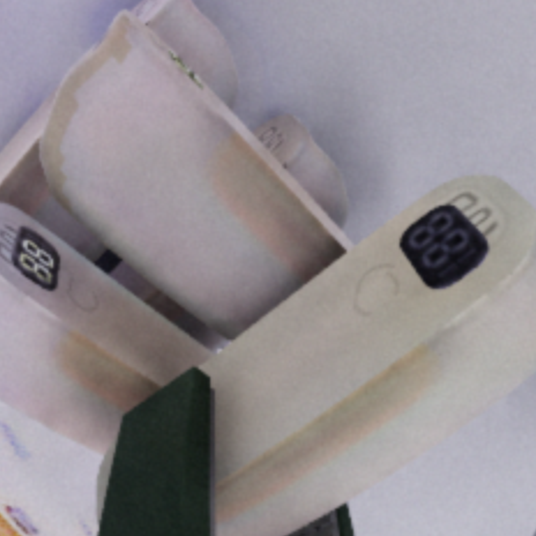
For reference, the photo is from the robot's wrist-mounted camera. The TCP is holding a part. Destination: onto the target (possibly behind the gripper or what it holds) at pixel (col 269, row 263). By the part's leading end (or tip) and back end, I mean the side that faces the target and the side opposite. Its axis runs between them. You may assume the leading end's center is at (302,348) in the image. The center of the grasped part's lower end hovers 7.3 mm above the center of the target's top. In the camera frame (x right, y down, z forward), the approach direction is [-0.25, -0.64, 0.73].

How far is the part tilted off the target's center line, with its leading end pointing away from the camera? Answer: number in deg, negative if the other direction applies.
1.2
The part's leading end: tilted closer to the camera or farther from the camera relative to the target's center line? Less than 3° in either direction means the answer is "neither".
neither
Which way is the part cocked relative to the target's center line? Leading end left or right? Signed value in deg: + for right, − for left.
3.1
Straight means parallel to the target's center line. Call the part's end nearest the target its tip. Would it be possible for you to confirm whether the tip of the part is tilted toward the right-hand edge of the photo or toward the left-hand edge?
It is tilted toward the right-hand edge.
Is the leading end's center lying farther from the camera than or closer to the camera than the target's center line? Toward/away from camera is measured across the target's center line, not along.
farther
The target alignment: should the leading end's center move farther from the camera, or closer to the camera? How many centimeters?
2.02 cm closer
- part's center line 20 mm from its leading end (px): (324,411)
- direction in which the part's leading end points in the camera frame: [-0.19, -0.65, 0.74]
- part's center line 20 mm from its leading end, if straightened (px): (329,410)
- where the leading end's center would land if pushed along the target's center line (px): (293,328)
